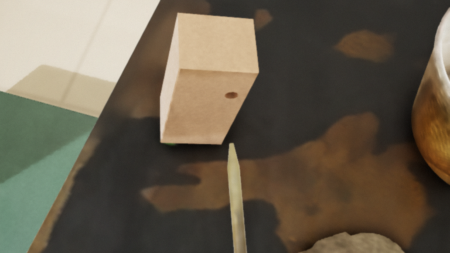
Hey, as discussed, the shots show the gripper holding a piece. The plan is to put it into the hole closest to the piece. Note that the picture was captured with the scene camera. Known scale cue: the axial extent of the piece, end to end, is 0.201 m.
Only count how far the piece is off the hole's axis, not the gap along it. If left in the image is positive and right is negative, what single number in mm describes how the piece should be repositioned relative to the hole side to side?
-2 mm

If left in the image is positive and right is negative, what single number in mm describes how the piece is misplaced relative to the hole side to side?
+2 mm

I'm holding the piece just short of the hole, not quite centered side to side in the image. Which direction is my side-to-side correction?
Rightward.

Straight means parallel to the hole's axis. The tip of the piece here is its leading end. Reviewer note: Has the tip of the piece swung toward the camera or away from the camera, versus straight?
The tip has swung 13° toward the camera.

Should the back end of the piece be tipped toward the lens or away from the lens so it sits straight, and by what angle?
Toward the lens, 13°

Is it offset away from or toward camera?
Toward

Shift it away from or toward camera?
Away
